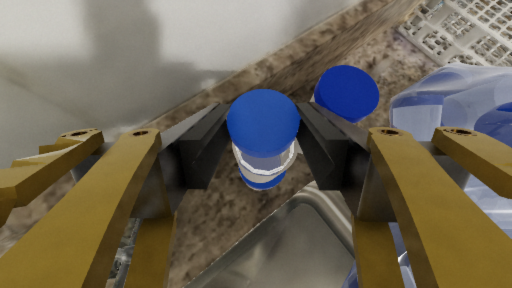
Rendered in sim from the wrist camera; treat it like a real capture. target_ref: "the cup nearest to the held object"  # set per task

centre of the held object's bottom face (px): (262, 125)
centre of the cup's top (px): (265, 143)
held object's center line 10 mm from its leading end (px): (262, 118)
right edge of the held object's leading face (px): (296, 132)
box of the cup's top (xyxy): [235, 117, 294, 173]
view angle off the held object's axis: 29°
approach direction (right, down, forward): [-0.05, 0.31, 0.95]
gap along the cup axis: 3.3 mm
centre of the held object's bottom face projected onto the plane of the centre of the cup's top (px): (262, 127)
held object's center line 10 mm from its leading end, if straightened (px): (264, 119)
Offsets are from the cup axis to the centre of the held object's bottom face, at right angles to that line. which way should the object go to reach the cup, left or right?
right
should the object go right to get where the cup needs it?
yes
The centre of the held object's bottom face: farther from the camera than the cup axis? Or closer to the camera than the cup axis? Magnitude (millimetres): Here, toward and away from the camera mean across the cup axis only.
10.8 mm farther
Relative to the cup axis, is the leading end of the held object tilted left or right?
right
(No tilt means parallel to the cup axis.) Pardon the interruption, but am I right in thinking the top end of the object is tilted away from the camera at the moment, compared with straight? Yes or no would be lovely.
Yes
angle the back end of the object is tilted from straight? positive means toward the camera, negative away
-4°
